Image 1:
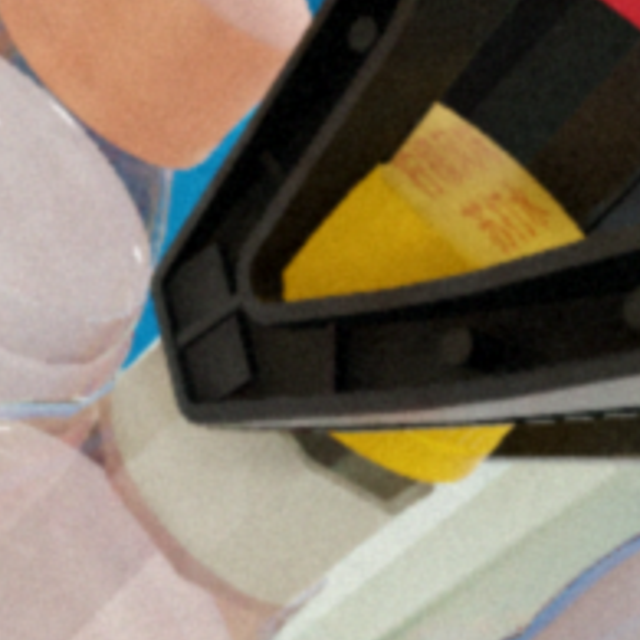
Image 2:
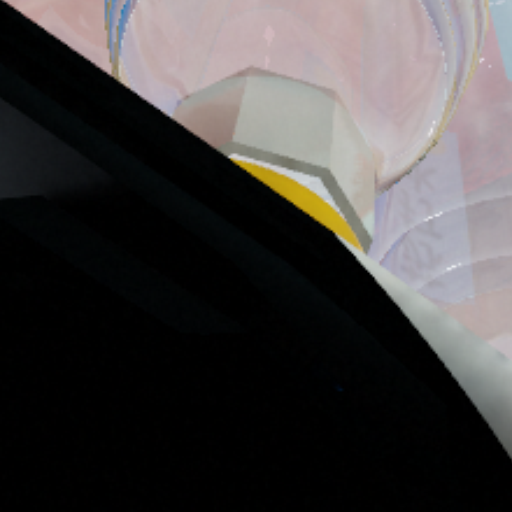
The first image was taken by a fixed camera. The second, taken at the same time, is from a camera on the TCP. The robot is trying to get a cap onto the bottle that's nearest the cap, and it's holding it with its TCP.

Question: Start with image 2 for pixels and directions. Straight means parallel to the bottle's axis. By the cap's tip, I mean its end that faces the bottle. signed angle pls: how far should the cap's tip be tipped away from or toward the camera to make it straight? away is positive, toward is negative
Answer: +6°
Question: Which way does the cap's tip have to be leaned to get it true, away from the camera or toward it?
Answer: Away
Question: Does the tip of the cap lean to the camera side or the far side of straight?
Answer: It leans to the camera side, by 6°.
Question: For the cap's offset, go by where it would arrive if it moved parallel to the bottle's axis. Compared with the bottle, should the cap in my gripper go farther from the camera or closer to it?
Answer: It should go closer to the camera.
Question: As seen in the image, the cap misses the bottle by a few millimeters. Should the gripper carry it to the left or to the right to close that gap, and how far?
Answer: To the right, 3 mm
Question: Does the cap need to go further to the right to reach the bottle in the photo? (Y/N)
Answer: Y
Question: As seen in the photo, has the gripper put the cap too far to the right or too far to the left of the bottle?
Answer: It has put it too far to the left.
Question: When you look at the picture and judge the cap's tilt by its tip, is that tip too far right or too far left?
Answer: The tip is too far right.
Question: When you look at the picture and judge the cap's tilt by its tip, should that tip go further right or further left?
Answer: The tip should go further left.
